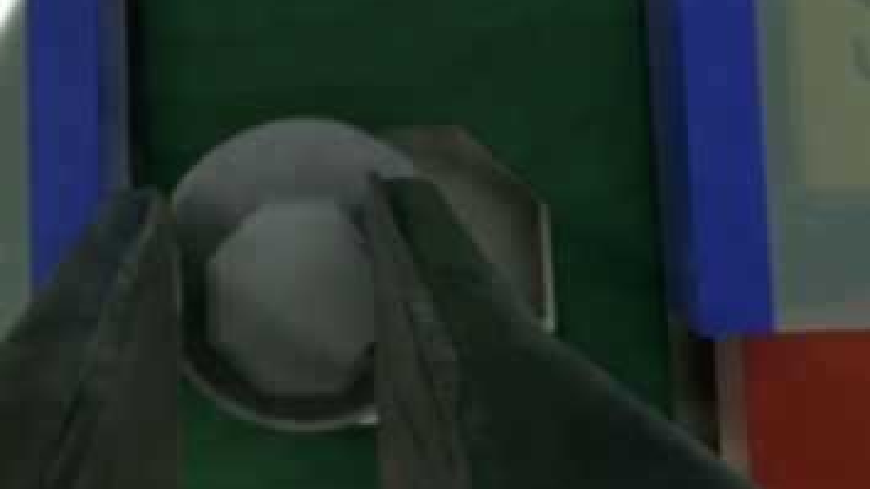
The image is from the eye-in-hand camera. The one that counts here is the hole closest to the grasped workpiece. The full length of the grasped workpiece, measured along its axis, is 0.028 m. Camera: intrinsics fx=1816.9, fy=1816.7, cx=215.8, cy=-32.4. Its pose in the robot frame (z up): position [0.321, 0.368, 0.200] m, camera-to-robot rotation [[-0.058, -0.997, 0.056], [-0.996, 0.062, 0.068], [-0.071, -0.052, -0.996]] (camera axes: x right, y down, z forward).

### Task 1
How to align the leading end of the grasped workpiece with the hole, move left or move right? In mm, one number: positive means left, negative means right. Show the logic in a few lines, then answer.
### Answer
Leading end at (305, 260), hole at (404, 275)
Gap along the axis ≈ 16.0 mm
Pushed straight in, it lands at (309, 243)
Its miss has a component of 94.9 px left
Scale that way ≈ 10.1 px/mm
Offset = 94.9 / 10.1 = 9.4 mm
So: -9.4
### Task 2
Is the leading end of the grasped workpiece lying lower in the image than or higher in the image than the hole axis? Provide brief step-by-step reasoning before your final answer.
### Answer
Leading end at (305, 260), hole at (404, 275)
Gap along the axis ≈ 16.0 mm
Pushed straight in, it lands at (309, 243)
Its miss has a component of 31.6 px toward the top of the picture
Scale that way ≈ 10.14 px/mm
Offset = 31.6 / 10.14 = 3.1 mm
So: Higher
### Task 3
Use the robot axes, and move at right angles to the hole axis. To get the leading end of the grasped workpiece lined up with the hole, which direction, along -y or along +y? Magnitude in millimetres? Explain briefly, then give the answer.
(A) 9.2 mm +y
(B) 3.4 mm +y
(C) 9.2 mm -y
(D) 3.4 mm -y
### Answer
Move right ≈ 9.4 mm, along [-0.06, -1.00, 0.00]
Move toward the bottom of the picture ≈ 3.1 mm, along [-1.00, 0.06, 0.00]
y: 9.4 × -1.0 + 3.1 × 0.06 = -9.2 mm
So: C
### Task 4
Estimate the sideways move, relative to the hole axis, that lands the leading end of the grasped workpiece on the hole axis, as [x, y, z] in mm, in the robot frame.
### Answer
[-3.7, -9.2, 0.0]
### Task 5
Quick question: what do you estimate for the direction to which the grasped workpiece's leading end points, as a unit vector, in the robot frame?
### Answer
[0.00, 0.00, -1.00]
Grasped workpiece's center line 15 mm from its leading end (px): (302, 280)
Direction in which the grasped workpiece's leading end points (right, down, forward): [0.07, 0.05, 1.00]
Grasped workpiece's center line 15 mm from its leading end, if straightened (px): (301, 280)
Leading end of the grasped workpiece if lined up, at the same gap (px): (409, 296)
